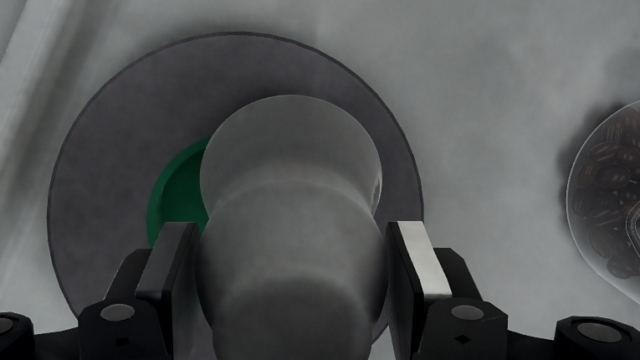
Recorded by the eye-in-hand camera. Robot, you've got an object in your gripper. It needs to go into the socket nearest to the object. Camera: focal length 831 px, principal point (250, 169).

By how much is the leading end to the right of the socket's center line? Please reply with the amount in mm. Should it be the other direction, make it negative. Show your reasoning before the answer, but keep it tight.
Leading end at (290, 179), socket at (237, 222)
Gap along the axis ≈ 27.1 mm
Pushed straight in, it lands at (281, 167)
Its miss has a component of 44.3 px to the right
Scale that way ≈ 3.55 px/mm
Offset = 44.3 / 3.55 = 12.5 mm
=> 12.5
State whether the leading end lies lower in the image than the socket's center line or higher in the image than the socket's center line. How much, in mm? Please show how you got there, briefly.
Leading end at (290, 179), socket at (237, 222)
Gap along the axis ≈ 27.1 mm
Pushed straight in, it lands at (281, 167)
Its miss has a component of 55.1 px toward the top of the picture
Scale that way ≈ 3.52 px/mm
Offset = 55.1 / 3.52 = 15.7 mm
=> Higher, 15.7 mm
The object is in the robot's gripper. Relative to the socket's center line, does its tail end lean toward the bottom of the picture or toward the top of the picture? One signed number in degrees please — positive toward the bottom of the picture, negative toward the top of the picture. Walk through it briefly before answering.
Leading end at (290, 179)
50 mm back along its center line: (291, 288)
If it were straight, that would be at (314, 214)
The difference has a component of 77.0 px toward the bottom of the picture
At about 5.15 px/mm, that's 77.0 / 5.15 = 15.0 mm
Its tail end leans asin(15.0 / 50) = 17° that way, so its leading end points toward the top of the picture
=> 17
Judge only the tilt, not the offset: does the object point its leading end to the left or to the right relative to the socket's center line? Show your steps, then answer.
Leading end at (290, 179)
50 mm back along its center line: (291, 288)
If it were straight, that would be at (314, 214)
The difference has a component of 21.3 px to the left
At about 5.22 px/mm, that's 21.3 / 5.22 = 4.1 mm
Its tail end leans asin(4.1 / 50) = 5° that way, so its leading end points to the right
=> Right
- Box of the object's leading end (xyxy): [200, 93, 381, 258]
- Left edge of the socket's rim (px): (155, 223)
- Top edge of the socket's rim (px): (237, 141)
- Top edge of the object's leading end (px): (291, 93)
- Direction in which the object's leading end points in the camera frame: [0.04, -0.41, 0.91]
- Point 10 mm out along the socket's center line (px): (238, 229)
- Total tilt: 18°
